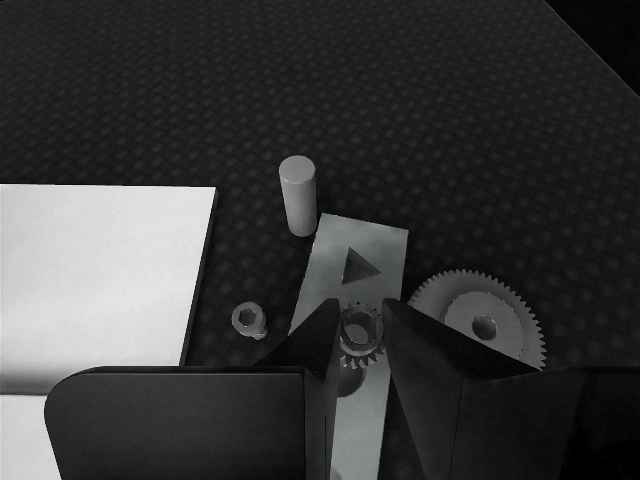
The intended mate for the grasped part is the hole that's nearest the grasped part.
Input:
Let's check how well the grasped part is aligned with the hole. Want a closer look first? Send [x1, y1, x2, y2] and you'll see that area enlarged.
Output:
[280, 270, 440, 430]
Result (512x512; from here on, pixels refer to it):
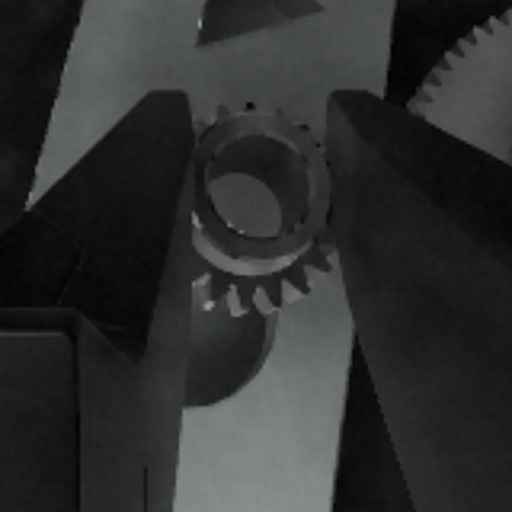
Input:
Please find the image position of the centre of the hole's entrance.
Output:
(185, 304)
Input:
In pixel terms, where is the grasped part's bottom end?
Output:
(238, 216)
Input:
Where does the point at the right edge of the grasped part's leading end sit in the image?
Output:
(331, 216)
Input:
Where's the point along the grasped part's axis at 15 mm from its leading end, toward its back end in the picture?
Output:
(253, 194)
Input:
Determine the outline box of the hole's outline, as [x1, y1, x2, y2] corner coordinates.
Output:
[93, 210, 278, 407]
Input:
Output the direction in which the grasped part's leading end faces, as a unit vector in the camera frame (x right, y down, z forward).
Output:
[-0.01, 0.44, 0.90]
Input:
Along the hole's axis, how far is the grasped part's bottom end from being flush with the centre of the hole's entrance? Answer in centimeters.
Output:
Hard to tell when looking along the axis: probably 0.20 to 1.70 cm. A look from the side would settle it.
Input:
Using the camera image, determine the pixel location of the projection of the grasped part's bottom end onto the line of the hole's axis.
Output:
(190, 292)
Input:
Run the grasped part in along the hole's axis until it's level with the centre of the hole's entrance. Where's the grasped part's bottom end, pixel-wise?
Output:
(228, 235)
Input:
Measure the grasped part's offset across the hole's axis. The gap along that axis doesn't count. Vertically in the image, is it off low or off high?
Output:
High
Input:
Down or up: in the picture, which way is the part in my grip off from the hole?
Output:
up
